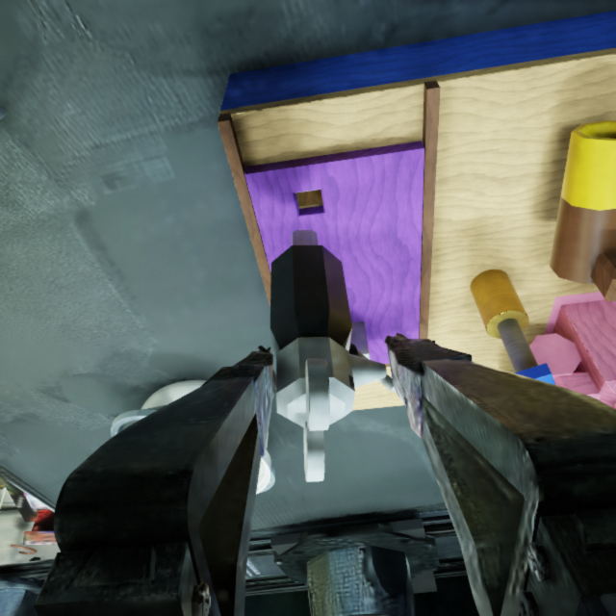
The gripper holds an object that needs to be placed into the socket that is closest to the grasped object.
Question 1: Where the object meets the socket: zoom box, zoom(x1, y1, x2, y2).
zoom(240, 150, 400, 310)
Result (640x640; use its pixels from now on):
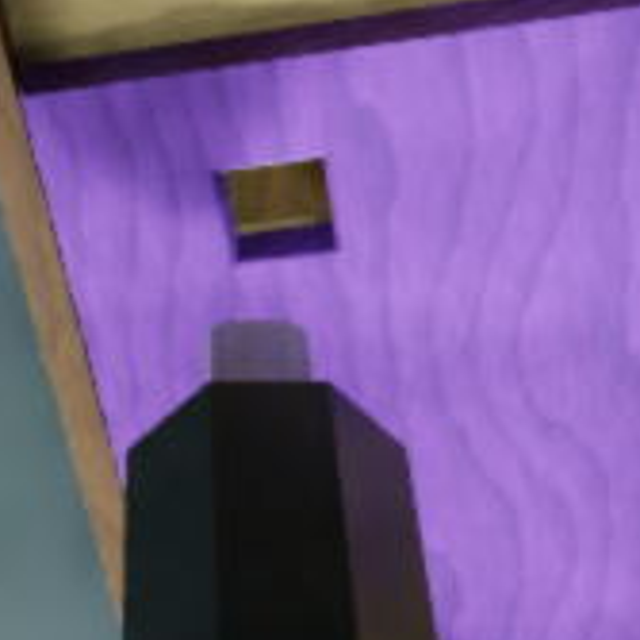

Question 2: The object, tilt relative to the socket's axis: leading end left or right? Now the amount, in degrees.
1° left

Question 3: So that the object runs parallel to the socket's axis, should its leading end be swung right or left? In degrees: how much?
1° right

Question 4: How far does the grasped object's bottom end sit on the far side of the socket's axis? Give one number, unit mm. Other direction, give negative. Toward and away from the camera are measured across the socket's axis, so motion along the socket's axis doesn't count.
+5.0

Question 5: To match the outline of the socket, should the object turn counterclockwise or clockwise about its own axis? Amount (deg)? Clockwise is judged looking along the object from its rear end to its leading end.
10° counterclockwise

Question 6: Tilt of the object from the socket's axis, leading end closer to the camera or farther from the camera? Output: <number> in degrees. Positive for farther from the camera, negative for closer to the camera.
+2

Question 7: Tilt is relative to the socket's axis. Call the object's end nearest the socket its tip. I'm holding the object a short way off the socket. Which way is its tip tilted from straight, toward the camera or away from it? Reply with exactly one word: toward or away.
away

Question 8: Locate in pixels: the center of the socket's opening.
(279, 213)

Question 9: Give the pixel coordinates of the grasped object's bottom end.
(254, 348)

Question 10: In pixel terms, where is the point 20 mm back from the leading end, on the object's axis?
(263, 467)

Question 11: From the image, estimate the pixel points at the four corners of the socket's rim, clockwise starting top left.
(216, 173), (326, 158), (338, 251), (234, 266)

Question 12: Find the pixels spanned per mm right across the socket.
9.2

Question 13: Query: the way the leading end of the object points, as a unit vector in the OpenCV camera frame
[-0.05, -0.68, 0.74]

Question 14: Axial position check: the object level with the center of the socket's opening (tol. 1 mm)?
no

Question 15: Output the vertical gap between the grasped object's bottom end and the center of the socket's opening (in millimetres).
17.2

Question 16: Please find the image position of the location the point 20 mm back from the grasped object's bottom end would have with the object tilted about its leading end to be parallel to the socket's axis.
(258, 474)

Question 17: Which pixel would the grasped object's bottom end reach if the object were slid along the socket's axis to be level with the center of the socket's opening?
(252, 253)
